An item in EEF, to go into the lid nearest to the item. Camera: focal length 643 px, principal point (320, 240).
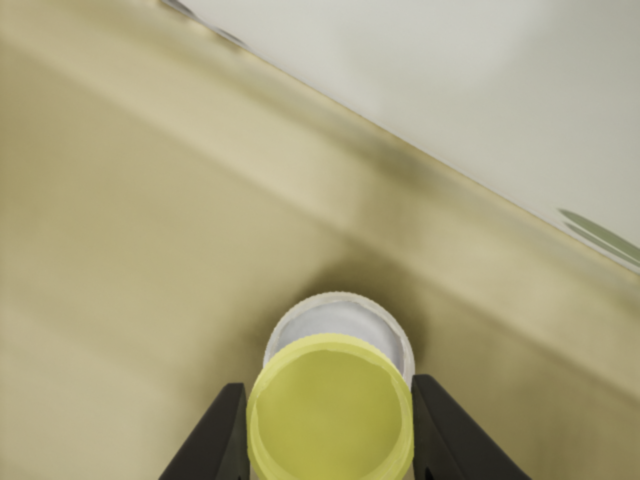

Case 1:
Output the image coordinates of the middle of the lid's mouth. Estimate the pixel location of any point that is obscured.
(339, 371)
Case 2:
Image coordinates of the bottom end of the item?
(329, 410)
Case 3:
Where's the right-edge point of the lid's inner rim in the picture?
(411, 371)
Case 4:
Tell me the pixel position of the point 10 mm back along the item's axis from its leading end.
(331, 427)
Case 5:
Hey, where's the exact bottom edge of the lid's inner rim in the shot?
(339, 443)
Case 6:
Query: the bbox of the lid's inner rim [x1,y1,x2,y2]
[267, 300, 410, 442]
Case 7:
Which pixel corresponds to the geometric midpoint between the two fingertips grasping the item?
(328, 404)
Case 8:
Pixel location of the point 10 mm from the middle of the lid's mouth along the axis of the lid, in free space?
(341, 381)
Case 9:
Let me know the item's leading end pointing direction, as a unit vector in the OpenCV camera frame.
[-0.01, -0.03, 1.00]
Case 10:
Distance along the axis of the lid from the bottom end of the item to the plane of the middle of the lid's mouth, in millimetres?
Unclear when looking along the axis: probably 37 to 56 mm. A look from the side would help.
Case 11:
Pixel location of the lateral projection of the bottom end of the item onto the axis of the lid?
(351, 433)
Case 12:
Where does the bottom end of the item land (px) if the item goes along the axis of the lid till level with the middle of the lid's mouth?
(323, 355)
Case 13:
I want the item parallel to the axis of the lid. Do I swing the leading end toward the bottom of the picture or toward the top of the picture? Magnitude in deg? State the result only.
0°
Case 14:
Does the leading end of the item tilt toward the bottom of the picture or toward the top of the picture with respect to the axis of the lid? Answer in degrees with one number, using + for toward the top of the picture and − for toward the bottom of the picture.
0
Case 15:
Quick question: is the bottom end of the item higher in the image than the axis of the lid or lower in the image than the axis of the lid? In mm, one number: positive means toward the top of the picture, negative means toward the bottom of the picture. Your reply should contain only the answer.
4.3
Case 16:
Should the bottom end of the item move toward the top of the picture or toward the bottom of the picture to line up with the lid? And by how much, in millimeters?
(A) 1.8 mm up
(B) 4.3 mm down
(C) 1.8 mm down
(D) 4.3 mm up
B
